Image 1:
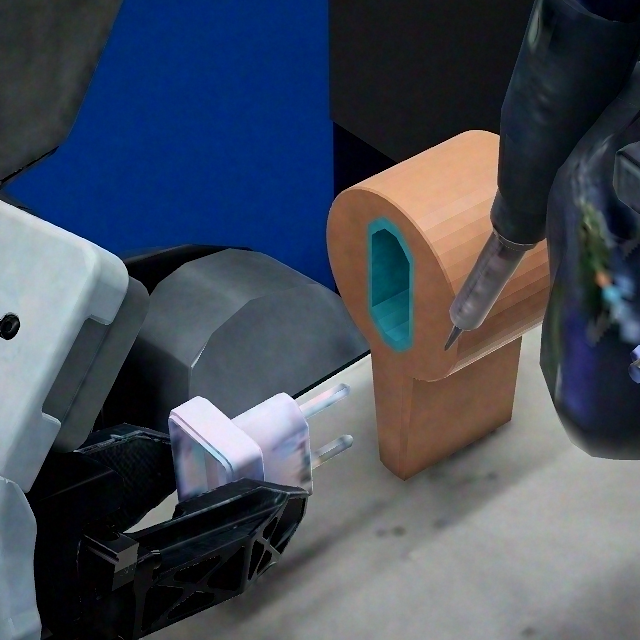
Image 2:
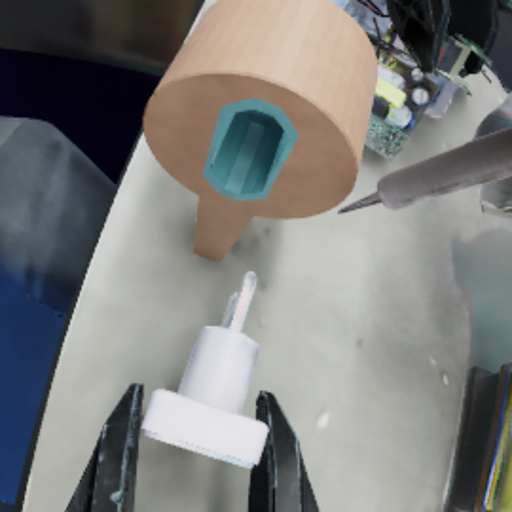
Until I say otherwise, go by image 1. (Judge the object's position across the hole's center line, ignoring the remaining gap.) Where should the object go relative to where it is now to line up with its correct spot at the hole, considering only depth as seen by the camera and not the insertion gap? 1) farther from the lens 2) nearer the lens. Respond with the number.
2
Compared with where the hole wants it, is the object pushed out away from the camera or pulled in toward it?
Pushed out
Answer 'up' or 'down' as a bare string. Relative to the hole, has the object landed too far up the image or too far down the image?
down
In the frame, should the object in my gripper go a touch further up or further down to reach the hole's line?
up
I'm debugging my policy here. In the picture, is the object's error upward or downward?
Downward
